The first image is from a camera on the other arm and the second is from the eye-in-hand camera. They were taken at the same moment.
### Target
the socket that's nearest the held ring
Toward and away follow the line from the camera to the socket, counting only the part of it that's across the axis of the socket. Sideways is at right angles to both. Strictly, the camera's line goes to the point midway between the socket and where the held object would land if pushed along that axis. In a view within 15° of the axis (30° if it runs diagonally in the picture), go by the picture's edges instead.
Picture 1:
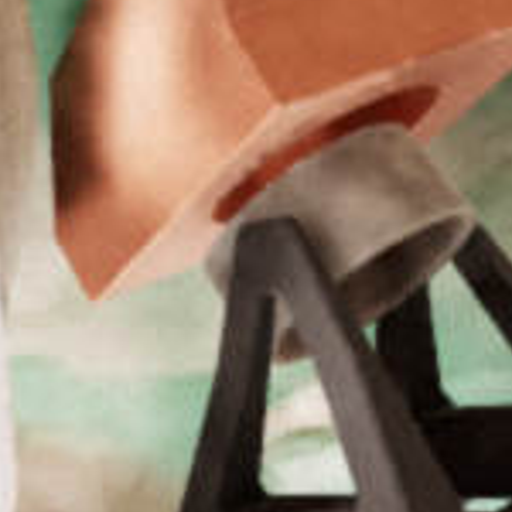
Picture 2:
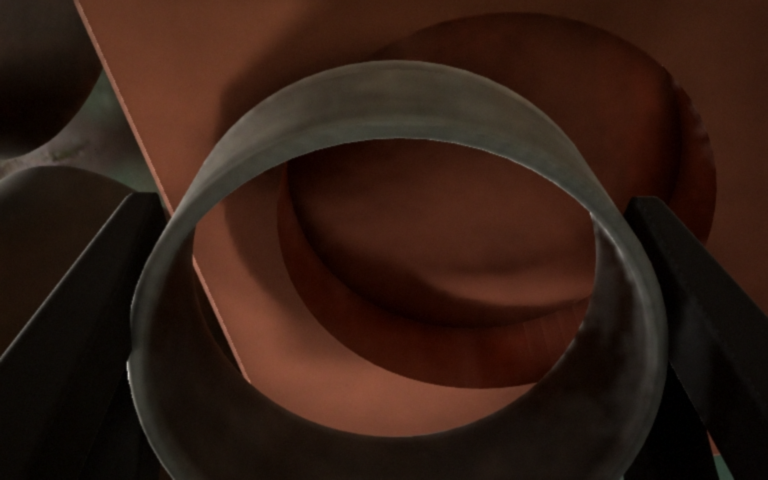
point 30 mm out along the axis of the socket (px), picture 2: (526, 368)
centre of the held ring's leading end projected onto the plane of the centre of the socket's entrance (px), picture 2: (393, 236)
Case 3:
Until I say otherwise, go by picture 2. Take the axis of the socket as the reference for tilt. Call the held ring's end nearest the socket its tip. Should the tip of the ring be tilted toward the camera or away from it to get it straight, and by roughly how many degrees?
Toward the camera, 7.9°
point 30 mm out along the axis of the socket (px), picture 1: (394, 265)
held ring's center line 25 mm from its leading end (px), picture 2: (397, 378)
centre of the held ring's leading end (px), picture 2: (394, 272)
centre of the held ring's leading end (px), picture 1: (304, 202)
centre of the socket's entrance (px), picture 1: (325, 156)
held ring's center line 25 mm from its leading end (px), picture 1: (371, 287)
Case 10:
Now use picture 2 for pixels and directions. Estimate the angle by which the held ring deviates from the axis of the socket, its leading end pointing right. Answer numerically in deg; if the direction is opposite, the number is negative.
-1.0
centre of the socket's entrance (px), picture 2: (494, 227)
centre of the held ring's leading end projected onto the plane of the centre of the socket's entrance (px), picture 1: (284, 170)
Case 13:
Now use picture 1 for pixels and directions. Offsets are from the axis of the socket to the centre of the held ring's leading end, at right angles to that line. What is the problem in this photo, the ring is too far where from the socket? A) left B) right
A
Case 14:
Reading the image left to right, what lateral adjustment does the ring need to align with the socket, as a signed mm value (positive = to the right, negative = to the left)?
+9.9 mm
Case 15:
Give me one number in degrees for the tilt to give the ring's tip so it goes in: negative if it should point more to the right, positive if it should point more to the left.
-6.3°
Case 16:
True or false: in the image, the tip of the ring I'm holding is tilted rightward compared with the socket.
False
